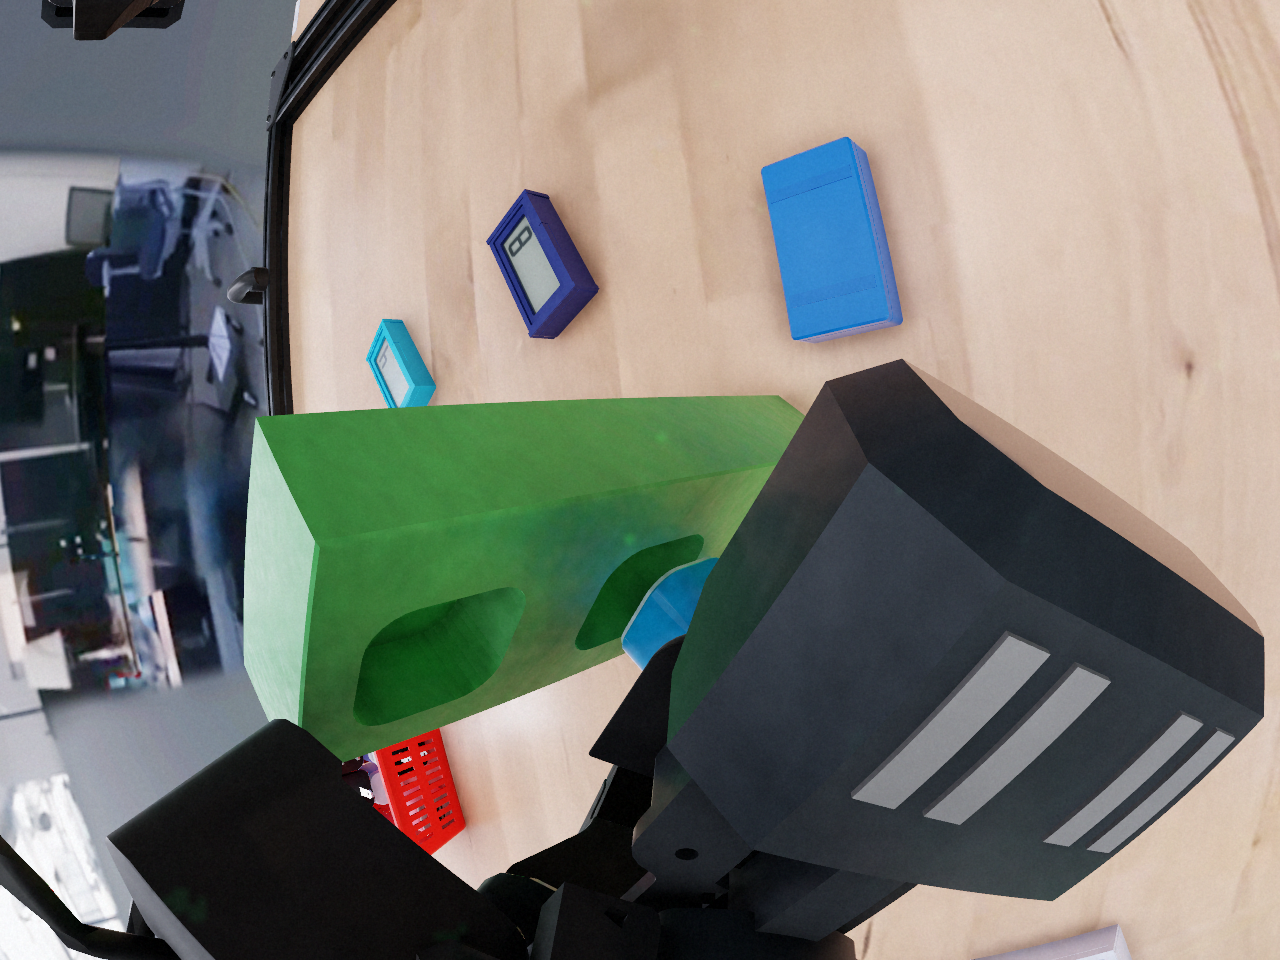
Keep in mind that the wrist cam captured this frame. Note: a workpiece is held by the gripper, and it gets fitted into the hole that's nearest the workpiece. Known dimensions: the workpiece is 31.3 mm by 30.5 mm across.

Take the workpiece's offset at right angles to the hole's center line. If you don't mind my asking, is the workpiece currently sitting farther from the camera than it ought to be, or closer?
farther
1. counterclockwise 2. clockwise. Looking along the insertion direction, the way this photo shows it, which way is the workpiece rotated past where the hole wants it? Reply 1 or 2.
2
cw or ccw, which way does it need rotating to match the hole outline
ccw
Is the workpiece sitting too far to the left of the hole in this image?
No
